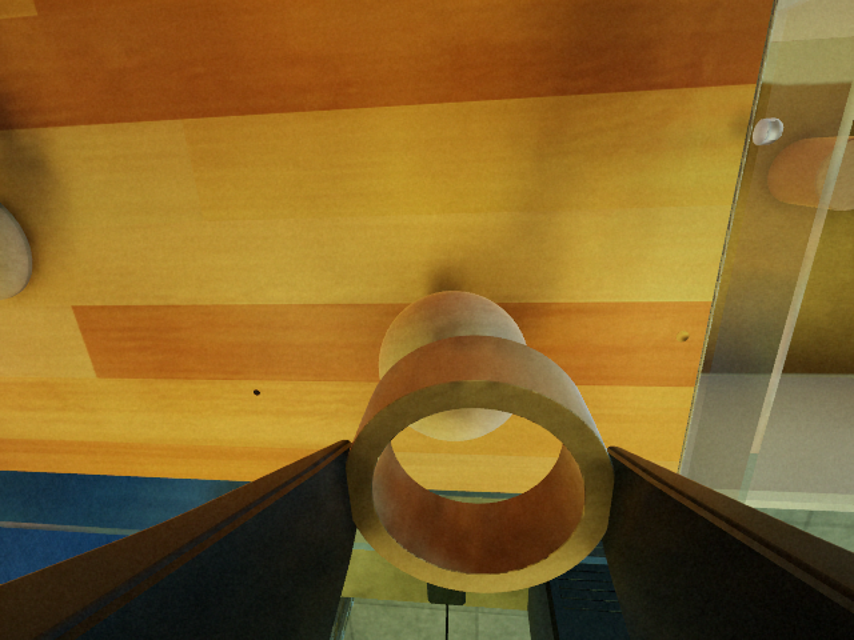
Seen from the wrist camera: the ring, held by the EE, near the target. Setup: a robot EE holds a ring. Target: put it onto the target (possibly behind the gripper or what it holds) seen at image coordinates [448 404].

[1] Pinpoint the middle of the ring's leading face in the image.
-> (474, 436)
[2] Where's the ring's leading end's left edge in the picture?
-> (365, 428)
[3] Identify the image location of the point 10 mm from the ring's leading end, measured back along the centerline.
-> (475, 474)
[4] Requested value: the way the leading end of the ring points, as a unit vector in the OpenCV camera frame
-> [0.09, -0.36, 0.93]
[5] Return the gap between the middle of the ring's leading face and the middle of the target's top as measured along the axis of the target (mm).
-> 18
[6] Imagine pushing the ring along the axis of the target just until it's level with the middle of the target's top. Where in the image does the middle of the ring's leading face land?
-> (474, 386)
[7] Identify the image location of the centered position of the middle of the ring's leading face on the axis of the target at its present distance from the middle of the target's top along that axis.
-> (442, 456)
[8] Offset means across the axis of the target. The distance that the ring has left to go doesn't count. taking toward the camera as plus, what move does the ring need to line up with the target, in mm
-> -5 mm
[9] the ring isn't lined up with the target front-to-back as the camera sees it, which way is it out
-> forward, toward the camera
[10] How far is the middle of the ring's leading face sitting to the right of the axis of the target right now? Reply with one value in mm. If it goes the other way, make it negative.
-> 6
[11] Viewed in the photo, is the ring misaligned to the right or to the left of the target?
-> Right
